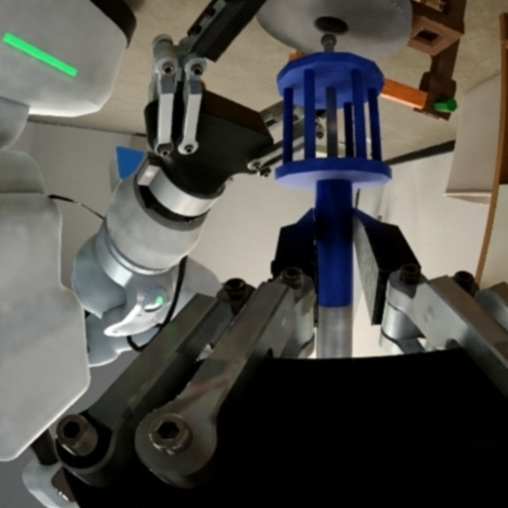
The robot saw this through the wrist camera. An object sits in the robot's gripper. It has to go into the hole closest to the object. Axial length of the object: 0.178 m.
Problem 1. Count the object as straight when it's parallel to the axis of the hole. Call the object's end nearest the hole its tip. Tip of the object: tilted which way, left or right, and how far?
11.3° to the left
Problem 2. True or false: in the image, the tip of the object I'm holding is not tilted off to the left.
False
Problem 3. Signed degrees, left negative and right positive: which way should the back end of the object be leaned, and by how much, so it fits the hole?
-11.3°
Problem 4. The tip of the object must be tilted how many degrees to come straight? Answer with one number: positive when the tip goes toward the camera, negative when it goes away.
+7.5°
